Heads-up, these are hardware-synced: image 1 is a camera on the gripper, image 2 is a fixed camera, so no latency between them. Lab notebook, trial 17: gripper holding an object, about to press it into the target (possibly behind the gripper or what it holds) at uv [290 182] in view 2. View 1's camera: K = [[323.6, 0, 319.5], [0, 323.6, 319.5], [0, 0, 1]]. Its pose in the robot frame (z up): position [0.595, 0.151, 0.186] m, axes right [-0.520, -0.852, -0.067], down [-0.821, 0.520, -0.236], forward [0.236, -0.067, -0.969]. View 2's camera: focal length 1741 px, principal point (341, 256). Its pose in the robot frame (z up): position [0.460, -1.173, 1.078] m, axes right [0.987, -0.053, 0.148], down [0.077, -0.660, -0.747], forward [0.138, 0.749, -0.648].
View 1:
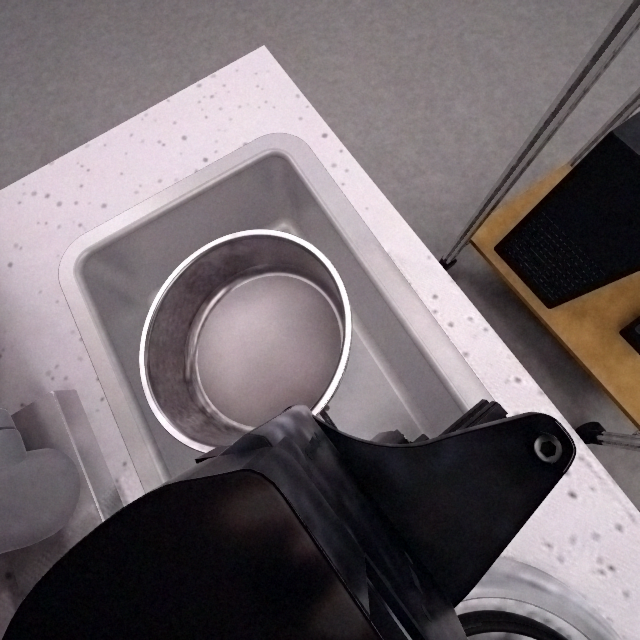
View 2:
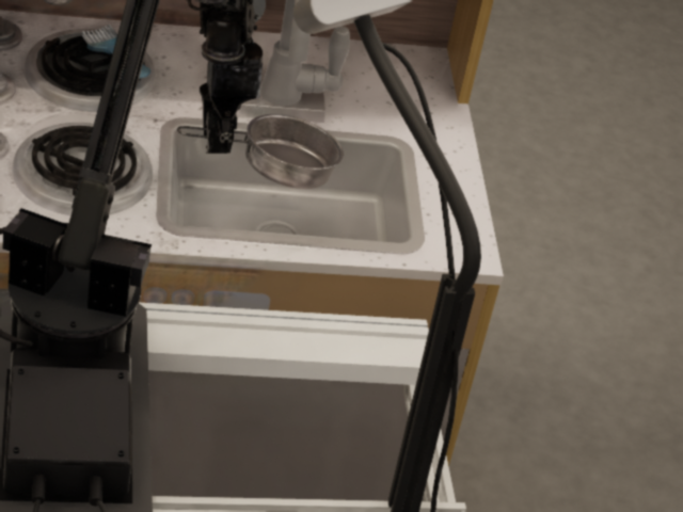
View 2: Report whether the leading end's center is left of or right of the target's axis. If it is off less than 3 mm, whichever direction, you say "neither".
left
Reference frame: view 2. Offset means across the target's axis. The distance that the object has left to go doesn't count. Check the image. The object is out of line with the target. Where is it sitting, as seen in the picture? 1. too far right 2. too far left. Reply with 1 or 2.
2
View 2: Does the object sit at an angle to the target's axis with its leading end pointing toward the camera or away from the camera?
toward
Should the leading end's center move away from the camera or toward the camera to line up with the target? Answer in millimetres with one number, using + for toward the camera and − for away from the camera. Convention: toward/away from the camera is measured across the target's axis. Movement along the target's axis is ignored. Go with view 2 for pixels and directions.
-7.1
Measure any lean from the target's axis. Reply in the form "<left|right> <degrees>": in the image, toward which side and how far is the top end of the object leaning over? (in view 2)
right 8
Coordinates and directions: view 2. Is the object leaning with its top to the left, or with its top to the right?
Top to the right
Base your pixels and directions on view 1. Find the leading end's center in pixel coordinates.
(265, 346)
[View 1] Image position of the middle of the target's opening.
(261, 349)
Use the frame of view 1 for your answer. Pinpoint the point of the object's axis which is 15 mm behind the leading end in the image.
(252, 339)
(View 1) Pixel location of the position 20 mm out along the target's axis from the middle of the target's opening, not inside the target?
(251, 344)
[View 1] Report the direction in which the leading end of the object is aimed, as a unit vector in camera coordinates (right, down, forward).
[0.26, 0.29, 0.92]
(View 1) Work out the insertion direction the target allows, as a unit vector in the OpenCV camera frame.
[0.07, 0.24, 0.97]
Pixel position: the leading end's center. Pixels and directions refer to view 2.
(287, 165)
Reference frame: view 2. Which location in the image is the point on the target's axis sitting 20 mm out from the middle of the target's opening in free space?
(292, 166)
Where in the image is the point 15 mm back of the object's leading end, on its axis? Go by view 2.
(291, 153)
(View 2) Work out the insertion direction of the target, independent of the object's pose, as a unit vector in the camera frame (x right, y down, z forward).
[-0.15, 0.75, 0.65]
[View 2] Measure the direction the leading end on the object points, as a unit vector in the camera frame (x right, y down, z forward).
[-0.29, 0.81, 0.51]
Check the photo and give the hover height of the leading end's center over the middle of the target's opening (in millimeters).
25.1
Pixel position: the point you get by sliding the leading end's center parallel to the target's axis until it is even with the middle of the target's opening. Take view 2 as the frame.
(283, 185)
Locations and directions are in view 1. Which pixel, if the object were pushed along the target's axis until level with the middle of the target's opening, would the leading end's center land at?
(275, 353)
